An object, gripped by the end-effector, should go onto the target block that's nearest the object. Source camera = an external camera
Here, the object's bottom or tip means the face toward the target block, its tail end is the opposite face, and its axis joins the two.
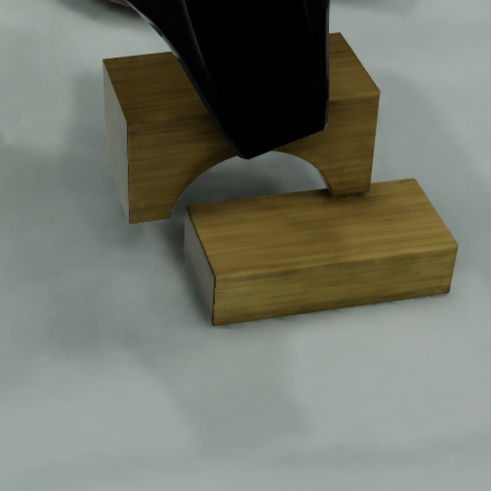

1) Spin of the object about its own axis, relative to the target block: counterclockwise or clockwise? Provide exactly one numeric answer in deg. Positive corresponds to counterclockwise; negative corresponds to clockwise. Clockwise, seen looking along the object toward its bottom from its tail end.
0
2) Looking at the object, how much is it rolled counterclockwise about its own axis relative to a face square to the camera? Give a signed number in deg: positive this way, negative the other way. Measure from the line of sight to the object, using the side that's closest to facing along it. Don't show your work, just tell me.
17
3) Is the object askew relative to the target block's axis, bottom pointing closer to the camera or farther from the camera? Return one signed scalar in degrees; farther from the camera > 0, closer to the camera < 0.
0
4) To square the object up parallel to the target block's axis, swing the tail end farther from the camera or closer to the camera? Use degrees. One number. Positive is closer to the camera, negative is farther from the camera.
0
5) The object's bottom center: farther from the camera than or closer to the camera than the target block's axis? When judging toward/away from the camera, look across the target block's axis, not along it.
Farther
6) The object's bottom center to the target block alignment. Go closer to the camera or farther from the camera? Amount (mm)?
16.0 mm closer
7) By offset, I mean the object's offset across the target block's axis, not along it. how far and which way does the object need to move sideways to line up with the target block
21.0 mm right
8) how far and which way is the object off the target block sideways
21.0 mm left
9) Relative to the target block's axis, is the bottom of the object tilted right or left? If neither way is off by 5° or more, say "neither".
neither
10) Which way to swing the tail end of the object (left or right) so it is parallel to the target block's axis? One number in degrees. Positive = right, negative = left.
1
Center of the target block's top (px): [320, 224]
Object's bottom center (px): [235, 173]
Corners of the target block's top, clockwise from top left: [183, 203], [416, 175], [461, 245], [214, 278]
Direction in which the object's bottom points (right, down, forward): [-0.02, 0.80, 0.60]
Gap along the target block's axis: 0.9 mm
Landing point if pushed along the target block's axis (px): [235, 176]
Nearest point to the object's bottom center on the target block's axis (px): [321, 221]
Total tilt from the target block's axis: 1°
